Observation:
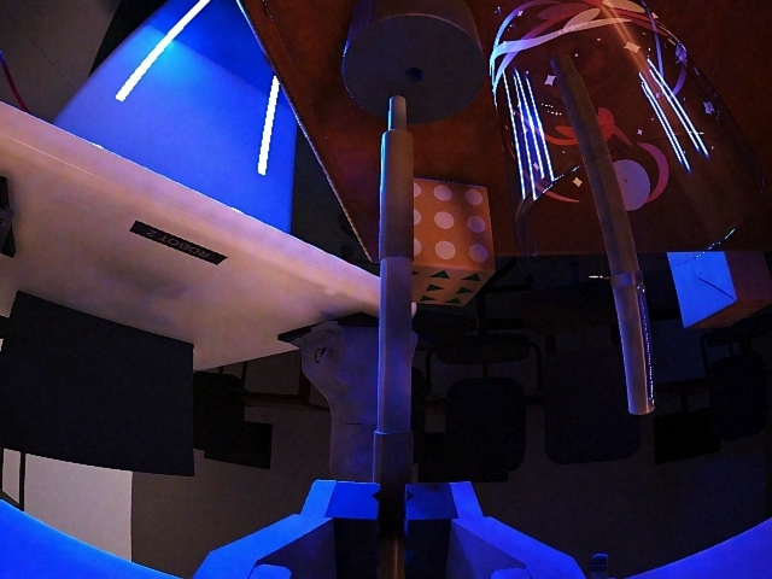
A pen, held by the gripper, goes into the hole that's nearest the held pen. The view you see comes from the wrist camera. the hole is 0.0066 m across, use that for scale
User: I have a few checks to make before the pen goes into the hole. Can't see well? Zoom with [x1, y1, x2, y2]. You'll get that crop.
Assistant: [310, 30, 480, 200]
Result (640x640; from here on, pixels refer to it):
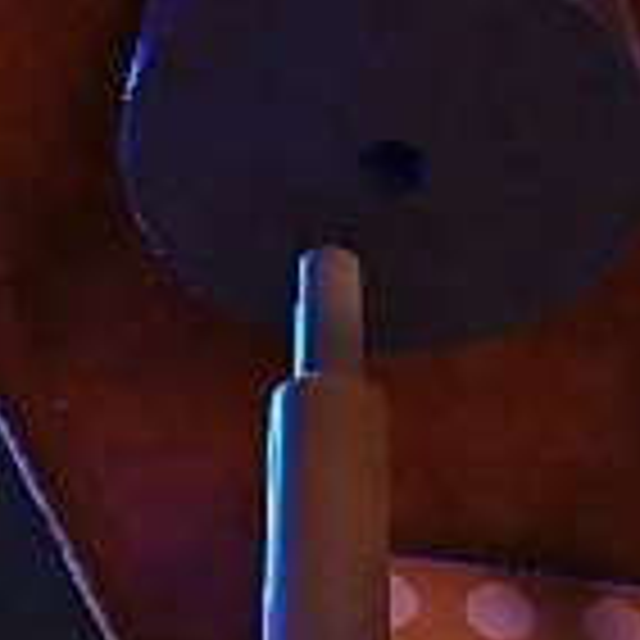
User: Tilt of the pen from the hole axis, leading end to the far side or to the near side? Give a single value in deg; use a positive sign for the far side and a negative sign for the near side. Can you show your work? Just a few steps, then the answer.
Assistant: Leading end at x=330, y=262
20 mm back along its center line: x=329, y=465
If it were straight, that would be at x=326, y=438
The difference has a component of 29.3 px to the far side
At about 9.09 px/mm, that's 29.3 / 9.09 = 3.2 mm
Its tail end leans asin(3.2 / 20) = 9° that way, so its leading end points to the near side
So: -9
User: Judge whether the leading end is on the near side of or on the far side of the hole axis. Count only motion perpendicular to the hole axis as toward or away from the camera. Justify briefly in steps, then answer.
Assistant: Leading end at x=330, y=262, hole at x=391, y=169
Gap along the axis ≈ 19.2 mm
Pushed straight in, it lands at x=333, y=130
Its miss has a component of 38.4 px to the near side
Scale that way ≈ 8.58 px/mm
Offset = 38.4 / 8.58 = 4.5 mm
So: Near side
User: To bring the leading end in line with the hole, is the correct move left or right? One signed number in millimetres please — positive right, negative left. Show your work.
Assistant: Leading end at x=330, y=262, hole at x=391, y=169
Gap along the axis ≈ 19.2 mm
Pushed straight in, it lands at x=333, y=130
Its miss has a component of 58.0 px left
Scale that way ≈ 11.14 px/mm
Offset = 58.0 / 11.14 = 5.2 mm
So: 5.2
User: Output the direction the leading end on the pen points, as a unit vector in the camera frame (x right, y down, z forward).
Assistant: [0.02, -0.98, 0.22]
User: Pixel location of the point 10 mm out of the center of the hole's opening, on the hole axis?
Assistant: x=392, y=235
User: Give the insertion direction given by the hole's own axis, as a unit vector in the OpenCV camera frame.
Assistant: [0.03, -0.93, 0.37]
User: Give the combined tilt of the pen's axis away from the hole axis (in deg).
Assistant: 9 deg
